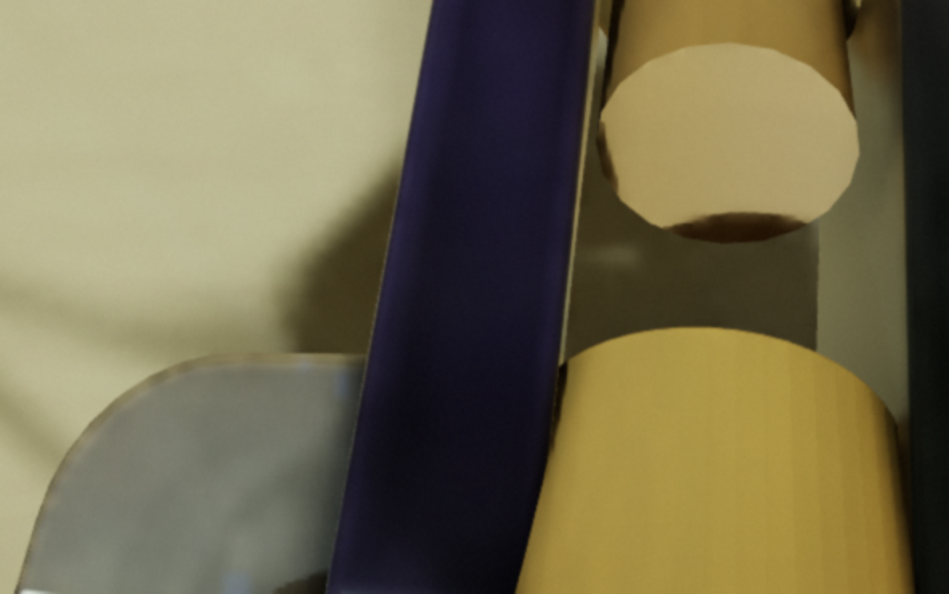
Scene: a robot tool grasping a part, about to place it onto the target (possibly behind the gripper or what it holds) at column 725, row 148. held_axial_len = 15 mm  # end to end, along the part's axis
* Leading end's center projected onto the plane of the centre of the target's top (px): (711, 253)
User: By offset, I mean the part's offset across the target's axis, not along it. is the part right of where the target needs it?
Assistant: no
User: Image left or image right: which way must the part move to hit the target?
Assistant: Image right
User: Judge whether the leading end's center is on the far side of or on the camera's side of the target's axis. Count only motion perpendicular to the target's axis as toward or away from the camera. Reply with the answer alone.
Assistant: Far side
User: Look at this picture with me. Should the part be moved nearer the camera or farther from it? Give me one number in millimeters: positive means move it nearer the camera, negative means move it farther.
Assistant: +6.5 mm
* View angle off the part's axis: 54°
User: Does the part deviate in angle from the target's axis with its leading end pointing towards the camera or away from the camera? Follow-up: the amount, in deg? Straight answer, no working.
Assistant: 3° towards
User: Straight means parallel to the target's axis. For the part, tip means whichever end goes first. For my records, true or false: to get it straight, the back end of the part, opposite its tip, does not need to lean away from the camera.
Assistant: True
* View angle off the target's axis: 40°
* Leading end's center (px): (709, 444)
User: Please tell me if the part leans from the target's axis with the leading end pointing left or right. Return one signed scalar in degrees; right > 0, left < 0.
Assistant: 0
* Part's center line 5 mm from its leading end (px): (707, 557)
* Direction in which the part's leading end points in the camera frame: [0.13, -0.58, 0.80]
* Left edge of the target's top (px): (595, 144)
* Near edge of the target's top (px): (727, 42)
